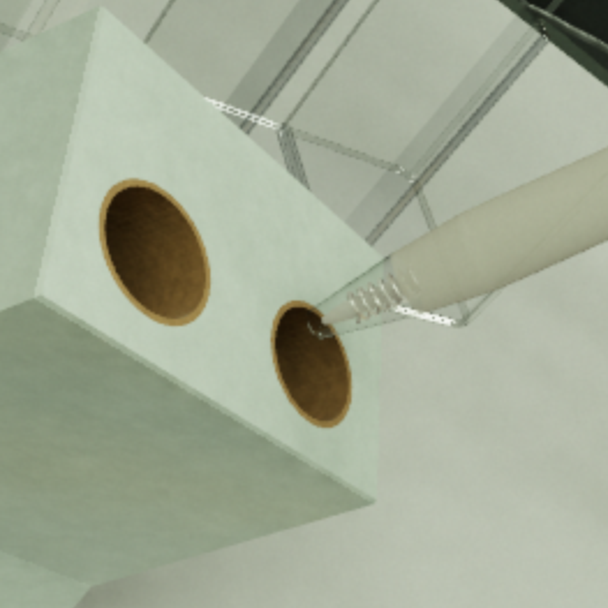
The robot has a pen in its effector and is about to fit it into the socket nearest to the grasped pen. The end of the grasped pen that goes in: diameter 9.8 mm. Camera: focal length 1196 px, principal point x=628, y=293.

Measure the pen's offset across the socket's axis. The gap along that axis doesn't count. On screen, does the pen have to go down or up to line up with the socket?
Down
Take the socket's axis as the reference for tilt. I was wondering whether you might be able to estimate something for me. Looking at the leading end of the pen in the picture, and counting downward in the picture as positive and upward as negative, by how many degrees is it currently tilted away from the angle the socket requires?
+5.1°
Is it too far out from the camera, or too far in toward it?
Too far in toward the camera, 2.0 mm.
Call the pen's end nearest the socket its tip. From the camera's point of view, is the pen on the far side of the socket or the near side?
The near side
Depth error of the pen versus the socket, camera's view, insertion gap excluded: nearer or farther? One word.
nearer
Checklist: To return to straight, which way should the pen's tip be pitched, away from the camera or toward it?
The tip should be pitched 13.7° away from the camera.
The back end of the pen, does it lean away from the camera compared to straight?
Yes
